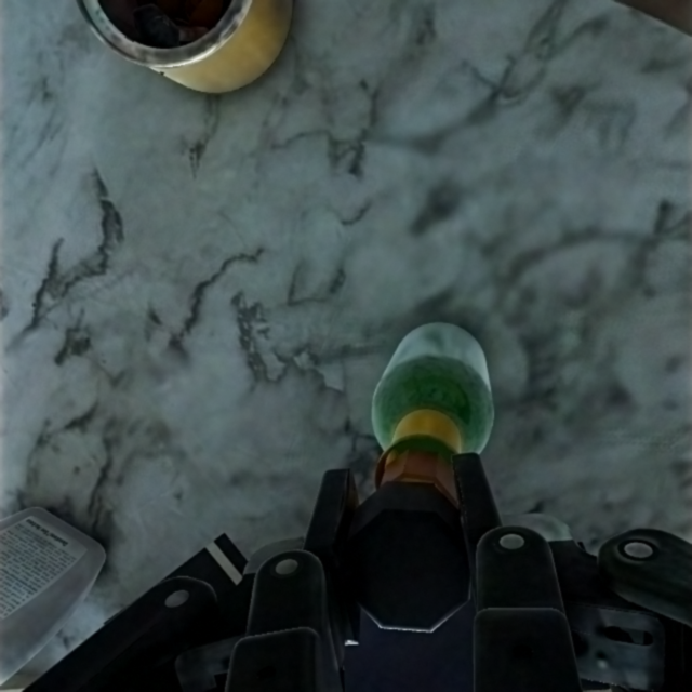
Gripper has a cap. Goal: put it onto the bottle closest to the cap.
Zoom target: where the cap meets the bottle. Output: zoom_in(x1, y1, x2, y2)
zoom_in(290, 360, 530, 600)
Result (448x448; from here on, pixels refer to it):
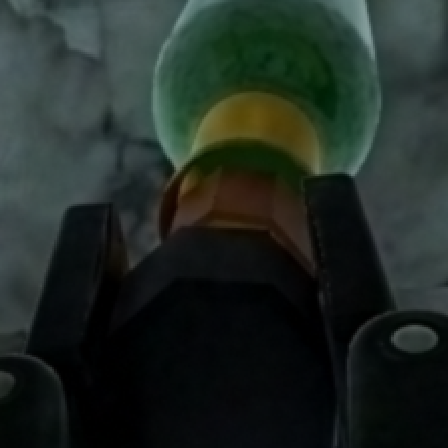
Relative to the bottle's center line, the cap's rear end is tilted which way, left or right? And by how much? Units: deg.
Right, 4 deg
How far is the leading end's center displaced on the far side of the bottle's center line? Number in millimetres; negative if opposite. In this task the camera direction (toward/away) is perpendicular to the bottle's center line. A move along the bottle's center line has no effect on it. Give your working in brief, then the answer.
Leading end at [221, 320], bottle at [235, 281]
Gap along the axis ≈ 17.8 mm
Pushed straight on, it lands at [231, 259]
Its miss has a component of 20.6 px to the near side
Scale that way ≈ 6.6 px/mm
Offset = 20.6 / 6.6 = 3.1 mm
So: -3.1
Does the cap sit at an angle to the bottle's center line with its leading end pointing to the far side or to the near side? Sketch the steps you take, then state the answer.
Leading end at [221, 320]
20 mm back along its center line: [220, 393]
If it were straight, that would be at [205, 407]
The difference has a component of 16.2 px to the near side
At about 8.33 px/mm, that's 16.2 / 8.33 = 1.9 mm
Its rear end leans asin(1.9 / 20) = 5° that way, so its leading end points to the far side
So: Far side
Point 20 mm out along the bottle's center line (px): [223, 352]
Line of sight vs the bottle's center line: 26 deg
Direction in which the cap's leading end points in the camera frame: [0.10, -0.10, 0.99]
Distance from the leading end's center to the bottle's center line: 3.3 mm
